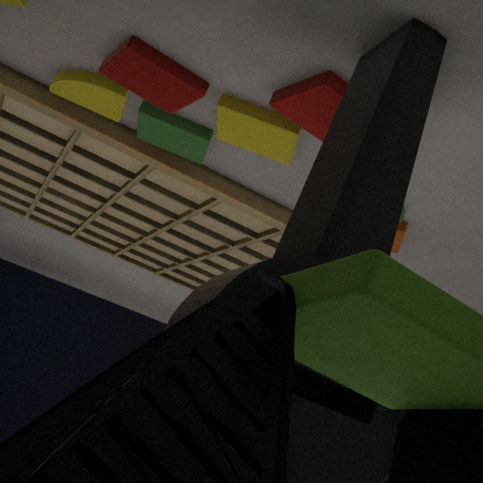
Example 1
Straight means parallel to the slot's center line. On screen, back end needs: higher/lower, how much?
Lower, 5°

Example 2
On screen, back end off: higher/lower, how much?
Higher, 5°

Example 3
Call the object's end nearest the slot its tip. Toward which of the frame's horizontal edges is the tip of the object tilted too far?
Toward the bottom edge

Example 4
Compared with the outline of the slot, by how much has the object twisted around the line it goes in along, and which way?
Clockwise, 3°.

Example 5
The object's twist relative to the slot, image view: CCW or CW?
CW

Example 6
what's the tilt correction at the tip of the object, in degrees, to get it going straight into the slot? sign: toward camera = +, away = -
-7°

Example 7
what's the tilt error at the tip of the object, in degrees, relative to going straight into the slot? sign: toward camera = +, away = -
+7°

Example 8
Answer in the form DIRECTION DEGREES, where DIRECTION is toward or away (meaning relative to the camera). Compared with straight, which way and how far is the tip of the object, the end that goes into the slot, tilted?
toward 7

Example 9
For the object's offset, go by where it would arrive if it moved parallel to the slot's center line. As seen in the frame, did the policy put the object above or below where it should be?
Above

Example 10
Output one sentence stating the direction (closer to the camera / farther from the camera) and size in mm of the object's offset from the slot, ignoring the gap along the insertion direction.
The object is 16.9 mm closer to the camera.

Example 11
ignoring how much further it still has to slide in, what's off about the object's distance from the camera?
it's too close
